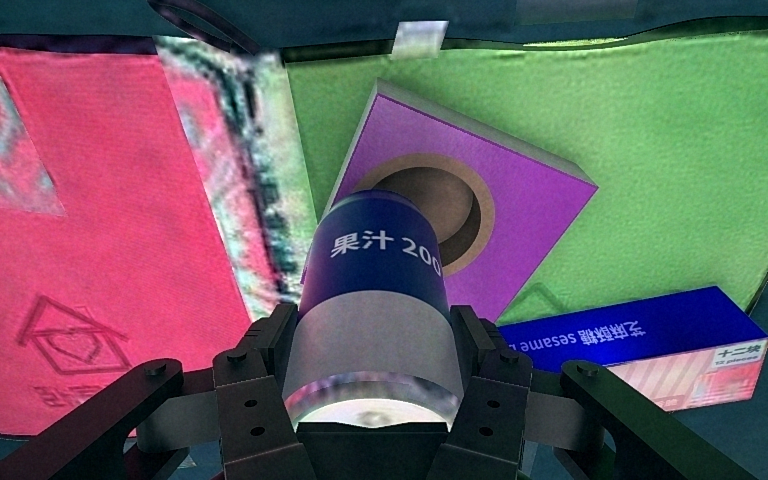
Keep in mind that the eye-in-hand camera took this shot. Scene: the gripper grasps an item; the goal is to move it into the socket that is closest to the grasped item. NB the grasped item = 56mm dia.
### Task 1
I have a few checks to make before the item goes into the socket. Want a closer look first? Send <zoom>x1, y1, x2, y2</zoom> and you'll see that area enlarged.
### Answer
<zoom>190, 70, 600, 480</zoom>
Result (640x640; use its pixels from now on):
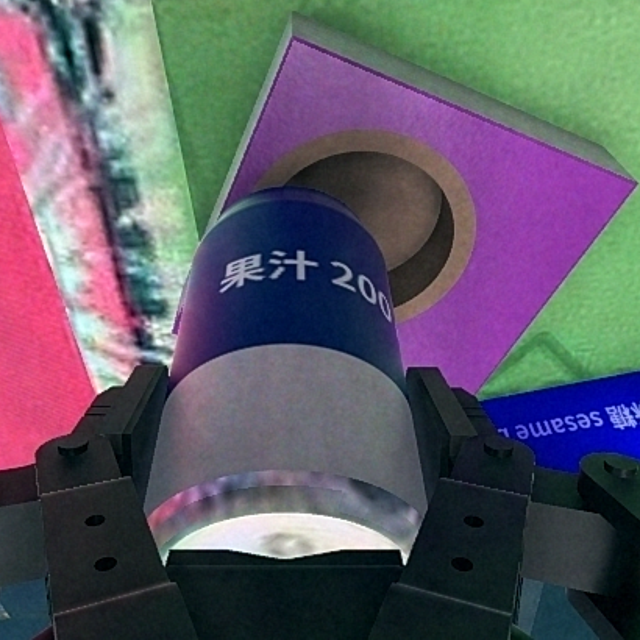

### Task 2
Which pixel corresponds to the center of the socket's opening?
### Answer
(358, 239)

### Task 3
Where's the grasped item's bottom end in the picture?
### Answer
(289, 256)

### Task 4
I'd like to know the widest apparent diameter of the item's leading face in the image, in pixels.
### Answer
163

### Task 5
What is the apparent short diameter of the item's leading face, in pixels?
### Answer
130

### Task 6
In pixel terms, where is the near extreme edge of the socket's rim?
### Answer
(354, 151)

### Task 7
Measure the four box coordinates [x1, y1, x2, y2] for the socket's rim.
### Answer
[262, 151, 454, 315]

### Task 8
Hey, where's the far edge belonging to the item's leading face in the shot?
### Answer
(295, 316)

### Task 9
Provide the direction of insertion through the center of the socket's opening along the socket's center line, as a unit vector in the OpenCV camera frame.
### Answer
[-0.01, -0.55, 0.83]

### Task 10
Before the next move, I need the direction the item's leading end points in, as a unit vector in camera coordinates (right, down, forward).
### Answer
[-0.01, -0.61, 0.79]

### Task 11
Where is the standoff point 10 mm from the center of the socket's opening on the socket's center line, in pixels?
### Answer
(360, 257)

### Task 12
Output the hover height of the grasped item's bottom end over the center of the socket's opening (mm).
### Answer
5.8

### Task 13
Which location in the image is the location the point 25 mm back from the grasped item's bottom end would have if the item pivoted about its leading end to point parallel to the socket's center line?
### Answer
(288, 305)

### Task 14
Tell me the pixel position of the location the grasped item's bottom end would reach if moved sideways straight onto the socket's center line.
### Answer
(359, 250)

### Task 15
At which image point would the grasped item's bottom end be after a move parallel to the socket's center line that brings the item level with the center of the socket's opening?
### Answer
(289, 245)

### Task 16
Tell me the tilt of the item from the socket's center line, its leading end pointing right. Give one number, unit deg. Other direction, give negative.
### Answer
0

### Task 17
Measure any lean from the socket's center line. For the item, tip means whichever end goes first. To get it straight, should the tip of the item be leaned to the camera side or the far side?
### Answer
Lean it 5° to the far side.

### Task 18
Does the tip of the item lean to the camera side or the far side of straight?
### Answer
It leans to the camera side, by 5°.

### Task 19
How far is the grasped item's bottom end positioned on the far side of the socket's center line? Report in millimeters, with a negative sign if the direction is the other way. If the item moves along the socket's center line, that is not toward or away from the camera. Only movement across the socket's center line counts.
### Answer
0.5
